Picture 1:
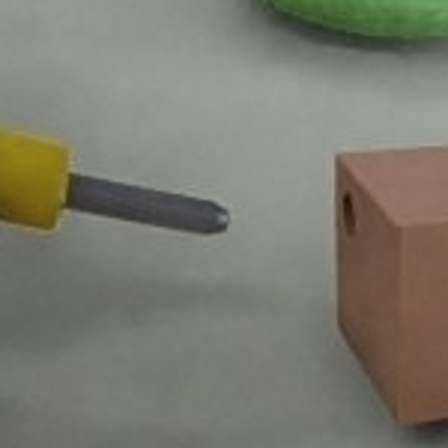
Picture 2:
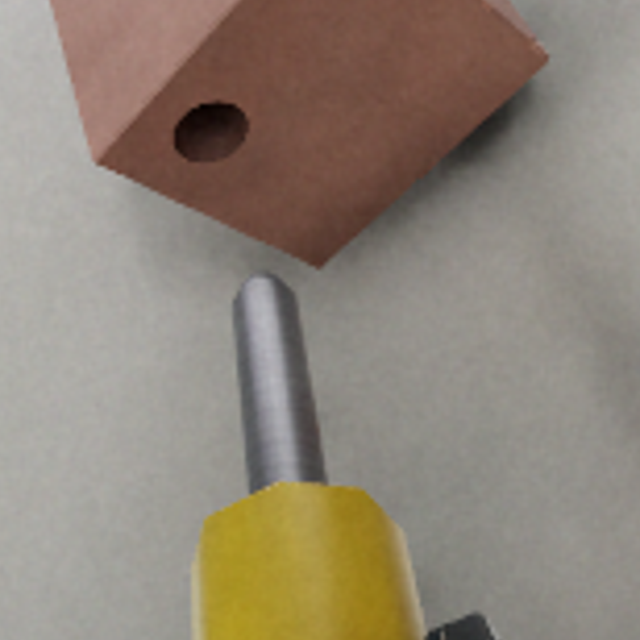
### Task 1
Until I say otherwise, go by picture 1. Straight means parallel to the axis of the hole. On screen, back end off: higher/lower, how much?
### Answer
Higher, 14°
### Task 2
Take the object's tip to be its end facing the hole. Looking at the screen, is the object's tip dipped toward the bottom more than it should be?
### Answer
Yes
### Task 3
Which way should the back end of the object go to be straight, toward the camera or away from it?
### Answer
Away from the camera, by 5°.
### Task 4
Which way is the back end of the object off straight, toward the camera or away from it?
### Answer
Toward the camera, by 5°.
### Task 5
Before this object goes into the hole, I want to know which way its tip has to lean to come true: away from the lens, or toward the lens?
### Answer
Toward the lens
